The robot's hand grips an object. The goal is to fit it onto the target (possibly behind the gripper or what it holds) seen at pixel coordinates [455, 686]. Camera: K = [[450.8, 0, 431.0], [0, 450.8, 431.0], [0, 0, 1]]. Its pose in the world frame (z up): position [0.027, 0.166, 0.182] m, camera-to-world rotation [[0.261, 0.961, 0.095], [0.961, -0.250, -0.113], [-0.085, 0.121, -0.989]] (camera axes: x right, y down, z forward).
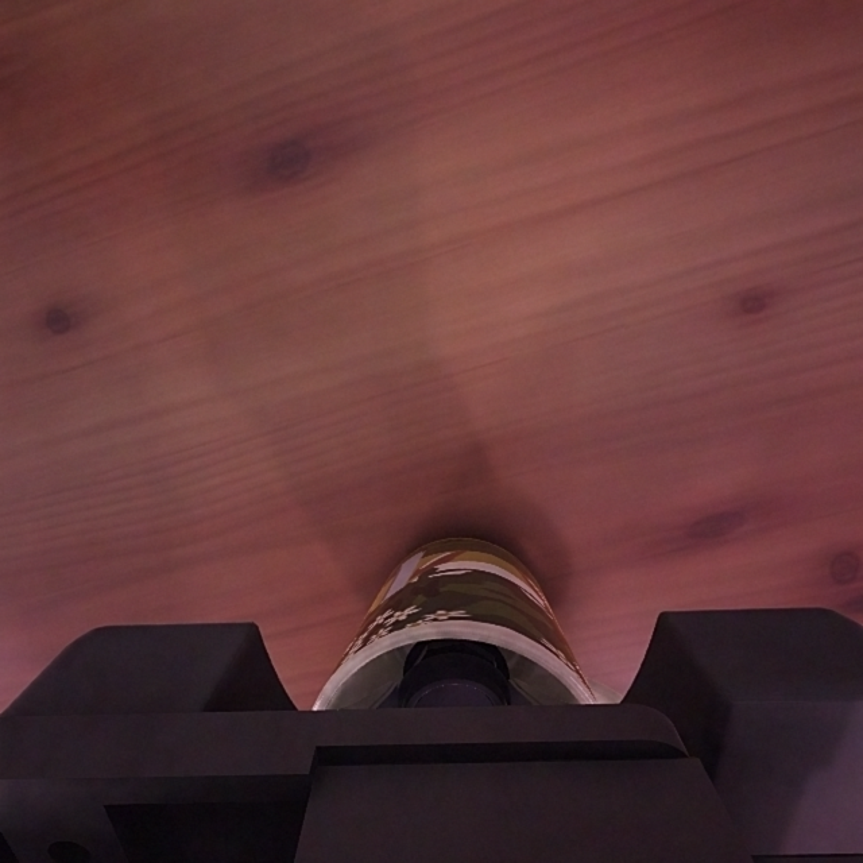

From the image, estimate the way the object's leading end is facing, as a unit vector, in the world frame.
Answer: [-0.17, -0.03, -0.98]
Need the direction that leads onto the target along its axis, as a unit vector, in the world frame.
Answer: [0.00, 0.00, -1.00]
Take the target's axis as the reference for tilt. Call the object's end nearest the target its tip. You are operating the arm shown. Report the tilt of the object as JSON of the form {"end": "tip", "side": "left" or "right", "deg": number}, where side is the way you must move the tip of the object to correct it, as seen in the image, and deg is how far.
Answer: {"end": "tip", "side": "right", "deg": 4.6}
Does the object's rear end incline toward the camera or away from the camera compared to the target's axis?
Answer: away
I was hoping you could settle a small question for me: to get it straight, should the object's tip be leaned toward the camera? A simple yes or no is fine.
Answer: No
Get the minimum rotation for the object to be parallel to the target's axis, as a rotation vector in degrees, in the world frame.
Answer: [2, -10, 0]
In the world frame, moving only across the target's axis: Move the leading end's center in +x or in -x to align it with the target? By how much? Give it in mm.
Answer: -x, 0.9 mm
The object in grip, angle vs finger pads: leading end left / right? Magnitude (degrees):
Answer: Can't tell exactly from this view: probably between 16.0° left and 25.0° right. A closer look or another angle would help.
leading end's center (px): (453, 700)
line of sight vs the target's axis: 36.5°
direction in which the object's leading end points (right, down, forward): [0.01, -0.27, 0.96]
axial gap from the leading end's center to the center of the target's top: 4.8 mm
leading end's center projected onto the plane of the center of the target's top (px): (454, 689)
